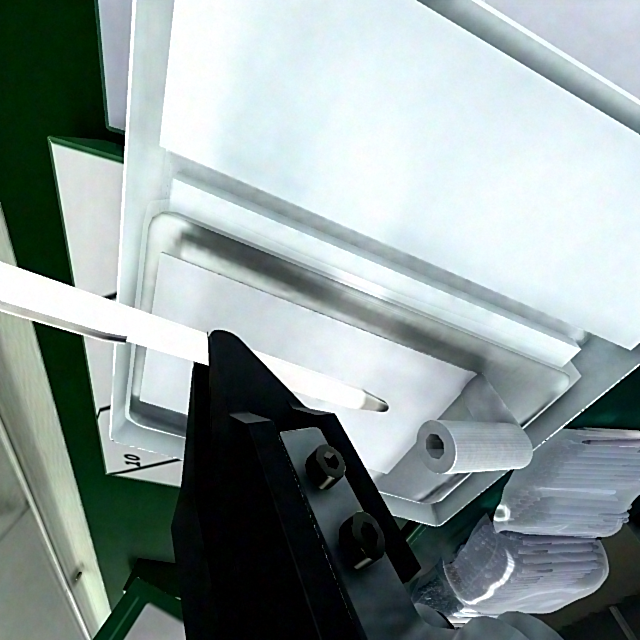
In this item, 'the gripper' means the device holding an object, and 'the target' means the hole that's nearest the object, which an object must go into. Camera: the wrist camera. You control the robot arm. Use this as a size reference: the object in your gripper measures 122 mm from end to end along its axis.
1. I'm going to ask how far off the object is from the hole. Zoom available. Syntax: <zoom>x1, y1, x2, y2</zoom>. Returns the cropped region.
<zoom>270, 310, 470, 510</zoom>
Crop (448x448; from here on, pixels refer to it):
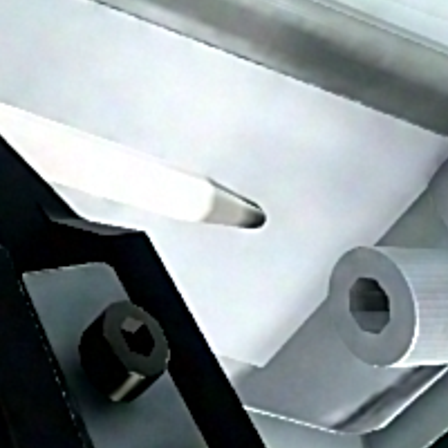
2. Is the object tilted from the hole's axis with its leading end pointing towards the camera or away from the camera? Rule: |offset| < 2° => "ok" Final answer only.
away
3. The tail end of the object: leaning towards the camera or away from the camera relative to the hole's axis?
towards
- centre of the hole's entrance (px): (368, 304)
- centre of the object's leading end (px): (260, 218)
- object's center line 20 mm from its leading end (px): (164, 187)
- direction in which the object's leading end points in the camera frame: [0.81, 0.37, 0.45]
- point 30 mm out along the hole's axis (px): (232, 306)
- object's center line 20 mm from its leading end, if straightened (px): (154, 212)
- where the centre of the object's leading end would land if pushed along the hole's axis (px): (376, 225)
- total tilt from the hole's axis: 12°
